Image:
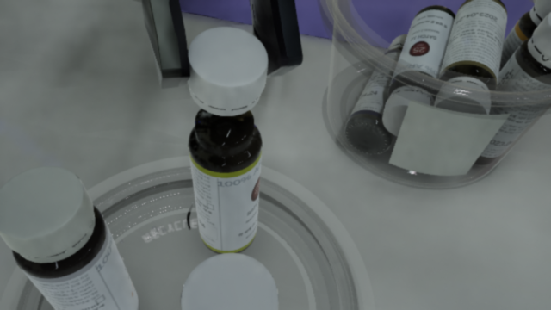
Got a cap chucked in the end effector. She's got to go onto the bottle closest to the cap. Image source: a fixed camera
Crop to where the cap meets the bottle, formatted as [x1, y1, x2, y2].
[150, 20, 300, 170]
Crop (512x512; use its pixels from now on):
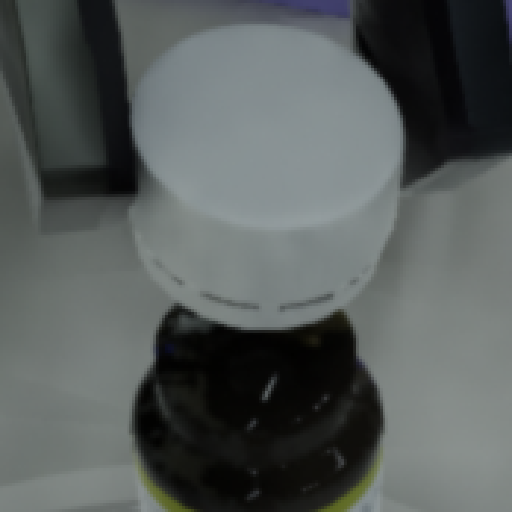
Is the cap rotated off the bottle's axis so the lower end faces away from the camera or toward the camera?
Away
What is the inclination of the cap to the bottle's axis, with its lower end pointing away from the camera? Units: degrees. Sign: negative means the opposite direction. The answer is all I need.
9
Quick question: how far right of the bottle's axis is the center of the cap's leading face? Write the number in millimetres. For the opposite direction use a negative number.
0.5
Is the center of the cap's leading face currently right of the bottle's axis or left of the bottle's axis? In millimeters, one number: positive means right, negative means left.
0.5
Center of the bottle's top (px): x=256, y=344
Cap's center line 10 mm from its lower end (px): x=266, y=150
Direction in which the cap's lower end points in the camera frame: [-0.15, 0.50, 0.85]
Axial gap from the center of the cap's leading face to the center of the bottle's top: 13.6 mm
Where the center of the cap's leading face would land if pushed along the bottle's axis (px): x=261, y=341
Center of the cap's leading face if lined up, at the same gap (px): x=252, y=233
